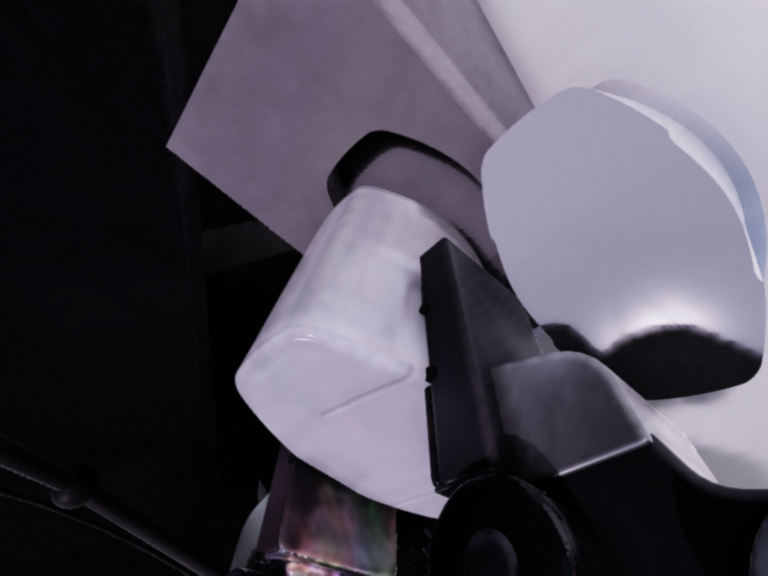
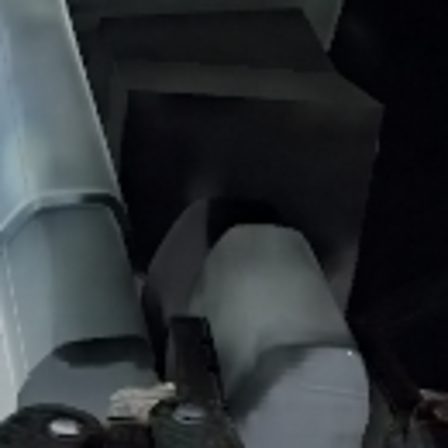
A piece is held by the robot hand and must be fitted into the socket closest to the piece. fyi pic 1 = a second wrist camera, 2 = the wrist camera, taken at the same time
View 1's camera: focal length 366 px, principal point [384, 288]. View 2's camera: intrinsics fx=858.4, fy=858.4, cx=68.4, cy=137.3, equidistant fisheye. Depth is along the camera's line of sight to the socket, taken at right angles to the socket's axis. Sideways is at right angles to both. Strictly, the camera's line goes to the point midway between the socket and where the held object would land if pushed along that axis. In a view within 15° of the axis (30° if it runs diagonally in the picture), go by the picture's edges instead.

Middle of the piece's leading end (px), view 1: [410, 271]
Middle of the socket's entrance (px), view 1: [420, 227]
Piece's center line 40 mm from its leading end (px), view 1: [389, 412]
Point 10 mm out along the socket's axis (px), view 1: [417, 248]
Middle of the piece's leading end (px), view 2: [249, 321]
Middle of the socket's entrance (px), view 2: [218, 302]
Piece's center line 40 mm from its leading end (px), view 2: [281, 433]
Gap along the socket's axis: 13 mm
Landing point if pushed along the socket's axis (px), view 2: [237, 294]
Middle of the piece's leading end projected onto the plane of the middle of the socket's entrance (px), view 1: [415, 241]
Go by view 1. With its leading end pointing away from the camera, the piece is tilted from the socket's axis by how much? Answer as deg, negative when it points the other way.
4
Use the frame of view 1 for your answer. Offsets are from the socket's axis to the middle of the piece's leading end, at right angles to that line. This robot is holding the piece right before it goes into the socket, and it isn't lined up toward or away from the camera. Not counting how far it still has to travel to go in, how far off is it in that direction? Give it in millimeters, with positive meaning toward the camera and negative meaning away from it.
-5 mm
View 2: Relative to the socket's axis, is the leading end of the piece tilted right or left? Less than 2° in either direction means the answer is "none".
Right
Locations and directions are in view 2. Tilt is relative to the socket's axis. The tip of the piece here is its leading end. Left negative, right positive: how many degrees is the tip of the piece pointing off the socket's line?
4°
